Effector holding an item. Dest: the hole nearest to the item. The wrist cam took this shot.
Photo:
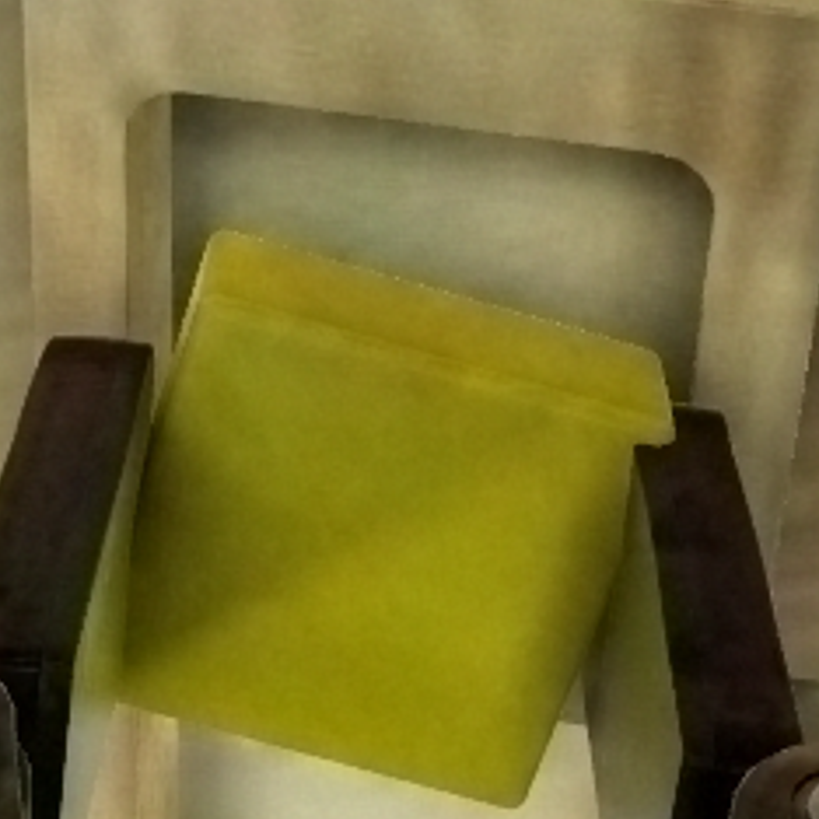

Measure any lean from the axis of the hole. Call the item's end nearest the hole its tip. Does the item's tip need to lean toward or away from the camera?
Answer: It needs to lean toward the camera.
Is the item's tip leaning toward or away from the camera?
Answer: It's leaning away from the camera.
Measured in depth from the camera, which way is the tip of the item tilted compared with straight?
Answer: Away from the camera
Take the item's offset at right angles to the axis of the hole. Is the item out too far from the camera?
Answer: Yes
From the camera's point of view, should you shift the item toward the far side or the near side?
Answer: The near side
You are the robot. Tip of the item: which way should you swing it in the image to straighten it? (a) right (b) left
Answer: a
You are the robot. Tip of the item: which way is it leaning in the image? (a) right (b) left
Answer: b
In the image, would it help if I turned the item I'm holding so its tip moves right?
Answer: Yes
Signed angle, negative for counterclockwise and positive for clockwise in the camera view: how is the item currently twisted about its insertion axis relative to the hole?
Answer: 14°
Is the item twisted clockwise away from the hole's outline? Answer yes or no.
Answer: Yes
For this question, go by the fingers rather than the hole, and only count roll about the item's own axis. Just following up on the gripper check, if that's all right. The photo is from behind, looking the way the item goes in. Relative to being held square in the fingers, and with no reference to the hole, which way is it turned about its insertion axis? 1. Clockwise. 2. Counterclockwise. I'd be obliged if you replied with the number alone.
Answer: 1
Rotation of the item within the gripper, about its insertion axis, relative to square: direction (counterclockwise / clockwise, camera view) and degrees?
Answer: clockwise, 11°
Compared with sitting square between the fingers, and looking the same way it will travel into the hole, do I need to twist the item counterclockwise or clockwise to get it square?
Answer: counterclockwise
